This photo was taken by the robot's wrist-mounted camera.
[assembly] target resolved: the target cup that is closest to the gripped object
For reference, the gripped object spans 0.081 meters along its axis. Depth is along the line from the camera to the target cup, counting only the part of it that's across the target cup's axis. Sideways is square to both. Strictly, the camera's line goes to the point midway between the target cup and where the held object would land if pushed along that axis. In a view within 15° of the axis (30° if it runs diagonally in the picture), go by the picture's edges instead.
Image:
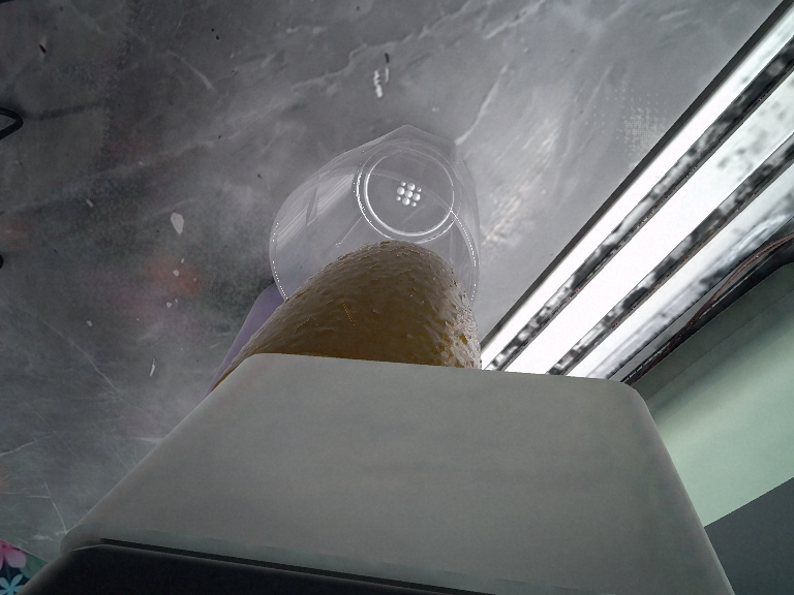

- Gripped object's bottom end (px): (400, 295)
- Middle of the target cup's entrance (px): (370, 271)
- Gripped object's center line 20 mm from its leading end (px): (388, 327)
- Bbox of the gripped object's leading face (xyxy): [337, 237, 465, 347]
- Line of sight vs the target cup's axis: 33 deg
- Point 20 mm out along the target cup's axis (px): (357, 298)
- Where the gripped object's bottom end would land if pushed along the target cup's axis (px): (405, 283)
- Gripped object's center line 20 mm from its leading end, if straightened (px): (389, 326)

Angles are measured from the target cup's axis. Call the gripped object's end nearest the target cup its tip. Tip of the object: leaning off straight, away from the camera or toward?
Toward

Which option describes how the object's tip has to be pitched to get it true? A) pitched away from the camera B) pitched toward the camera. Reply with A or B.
A
